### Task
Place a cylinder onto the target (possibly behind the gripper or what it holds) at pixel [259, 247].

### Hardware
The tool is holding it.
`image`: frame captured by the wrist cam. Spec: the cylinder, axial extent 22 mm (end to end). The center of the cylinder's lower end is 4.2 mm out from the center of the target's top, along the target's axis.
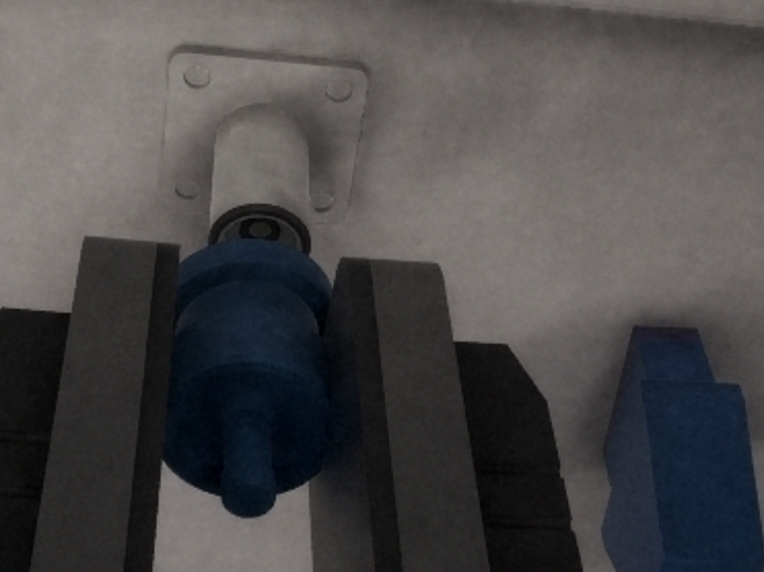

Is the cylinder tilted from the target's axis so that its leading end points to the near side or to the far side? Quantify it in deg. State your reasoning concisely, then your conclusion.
If it were straight, the cylinder would be seen about 41° from end-on
It's seen about 35° from end-on
Its tail end leans 41 - 35 = 6° to the near side, so its leading end points to the far side
=> 6° to the far side
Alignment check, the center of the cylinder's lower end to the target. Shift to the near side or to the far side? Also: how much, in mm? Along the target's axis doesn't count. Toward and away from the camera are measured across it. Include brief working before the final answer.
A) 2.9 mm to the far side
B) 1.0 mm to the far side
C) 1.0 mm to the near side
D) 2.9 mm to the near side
Leading end at (245, 308), target at (259, 247)
Gap along the axis ≈ 4.2 mm
Pushed straight on, it lands at (247, 274)
Its miss has a component of 27.4 px to the far side
Scale that way ≈ 9.45 px/mm
Offset = 27.4 / 9.45 = 2.9 mm
=> D
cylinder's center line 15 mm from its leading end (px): (248, 430)
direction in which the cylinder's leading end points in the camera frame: [-0.04, -0.48, 0.88]
